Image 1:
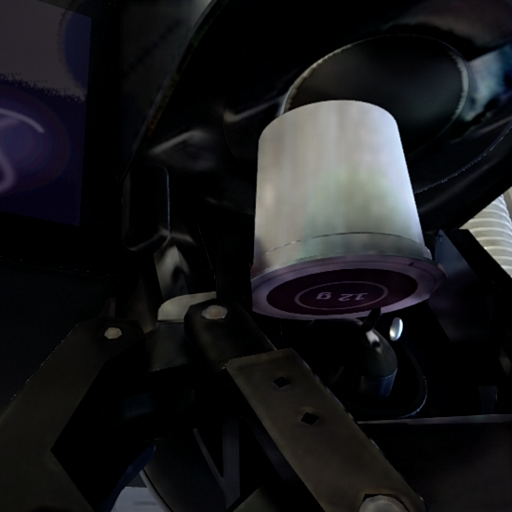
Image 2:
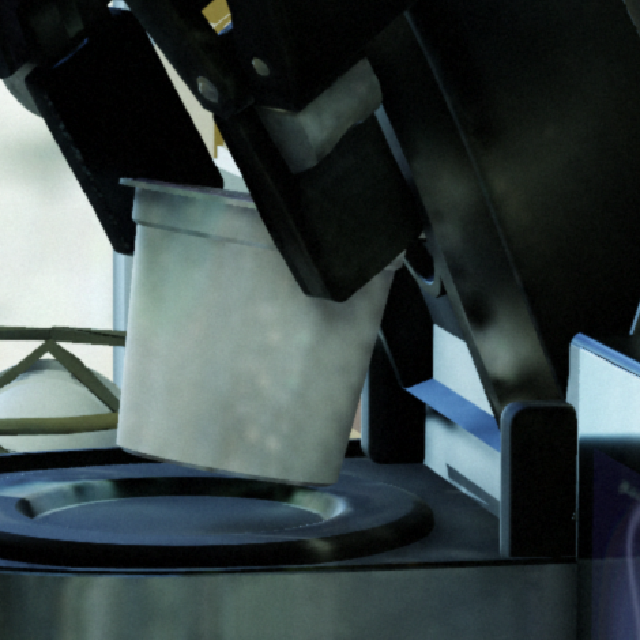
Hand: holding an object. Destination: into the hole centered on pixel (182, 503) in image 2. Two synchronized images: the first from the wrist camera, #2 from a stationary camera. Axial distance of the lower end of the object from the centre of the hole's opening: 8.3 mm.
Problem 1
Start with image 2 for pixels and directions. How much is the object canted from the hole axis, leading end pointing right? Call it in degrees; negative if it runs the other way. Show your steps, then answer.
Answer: Leading end at (226, 467)
30 mm back along its center line: (258, 287)
If it were straight, that would be at (226, 286)
The difference has a component of 32.2 px right
At about 6.11 px/mm, that's 32.2 / 6.11 = 5.3 mm
Its rear end leans asin(5.3 / 30) = 10° that way, so its leading end points left
Answer: -10
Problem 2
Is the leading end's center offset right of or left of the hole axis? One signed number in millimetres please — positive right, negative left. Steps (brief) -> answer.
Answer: Leading end at (226, 467), hole at (182, 503)
Gap along the axis ≈ 8.3 mm
Pushed straight in, it lands at (226, 516)
Its miss has a component of 44.1 px right
Scale that way ≈ 6.04 px/mm
Offset = 44.1 / 6.04 = 7.3 mm
Answer: 7.3
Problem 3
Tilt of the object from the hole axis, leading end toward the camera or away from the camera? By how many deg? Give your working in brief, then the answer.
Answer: If it were straight, the object would be seen about 80° from end-on
It's seen about 86° from end-on
Its rear end leans 86 - 80 = 6° away from the camera, so its leading end points toward the camera
Answer: 6 degrees toward
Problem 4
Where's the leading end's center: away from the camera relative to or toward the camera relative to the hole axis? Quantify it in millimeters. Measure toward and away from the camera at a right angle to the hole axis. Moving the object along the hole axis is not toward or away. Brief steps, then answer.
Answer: Image 2: leading end at (226, 467), hole at (182, 503)
Image 1: leading end at (326, 137), hole at (375, 116)
Let g be the gap along the axis, d the offset away from image 2's camera, and s the offset to the right in image 2
s ≈ 7.3 mm
In image 2 it looks 5.8 mm out along the axis: 0.98 g + 0.17 d = 5.8
In image 1 it looks -13.6 mm across the axis (right is positive): 0.58 d - 0.82 s = -13.6
Solving: g = 8.2 mm, d = -13.1 mm
Answer: 13.1 mm toward
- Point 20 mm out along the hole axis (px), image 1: (388, 173)
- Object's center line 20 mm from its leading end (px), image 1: (333, 205)
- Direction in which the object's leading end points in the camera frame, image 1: [-0.04, -0.95, 0.30]
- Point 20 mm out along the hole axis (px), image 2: (182, 384)
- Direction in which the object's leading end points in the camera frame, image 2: [-0.18, 0.98, 0.01]
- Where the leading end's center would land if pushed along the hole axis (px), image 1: (322, 115)
